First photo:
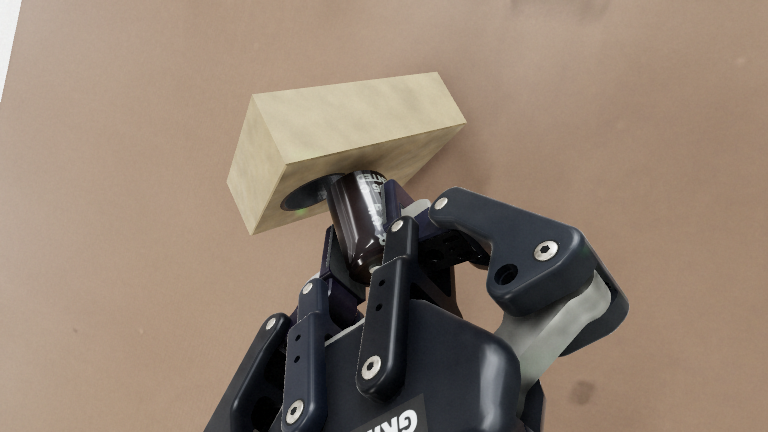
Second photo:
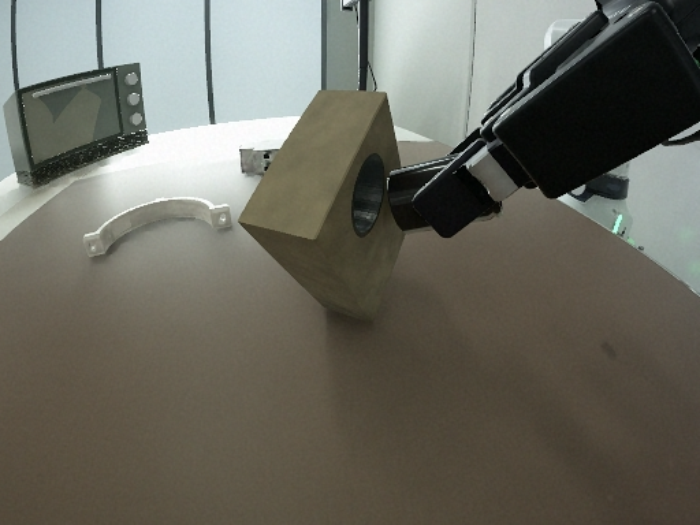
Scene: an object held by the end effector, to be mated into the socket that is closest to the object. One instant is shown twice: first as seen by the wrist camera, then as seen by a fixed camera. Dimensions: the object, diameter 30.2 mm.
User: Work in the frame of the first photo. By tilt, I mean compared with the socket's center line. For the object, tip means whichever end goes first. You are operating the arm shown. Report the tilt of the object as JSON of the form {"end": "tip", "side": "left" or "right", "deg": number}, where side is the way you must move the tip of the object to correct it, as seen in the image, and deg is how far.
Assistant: {"end": "tip", "side": "left", "deg": 7.0}

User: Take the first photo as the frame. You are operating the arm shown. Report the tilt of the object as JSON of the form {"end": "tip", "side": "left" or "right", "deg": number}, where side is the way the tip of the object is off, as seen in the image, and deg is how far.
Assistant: {"end": "tip", "side": "right", "deg": 7.0}

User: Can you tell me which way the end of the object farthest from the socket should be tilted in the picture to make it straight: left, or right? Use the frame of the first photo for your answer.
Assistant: Right

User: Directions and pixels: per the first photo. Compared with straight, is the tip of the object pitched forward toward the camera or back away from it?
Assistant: The tip is pitched back away from the camera.

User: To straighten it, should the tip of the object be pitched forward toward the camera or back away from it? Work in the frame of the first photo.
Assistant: The tip should be pitched forward toward the camera.

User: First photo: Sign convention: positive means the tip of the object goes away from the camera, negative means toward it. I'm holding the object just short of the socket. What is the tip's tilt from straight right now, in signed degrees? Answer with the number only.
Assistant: 22.5

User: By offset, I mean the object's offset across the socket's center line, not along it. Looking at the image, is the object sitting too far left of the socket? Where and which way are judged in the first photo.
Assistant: No
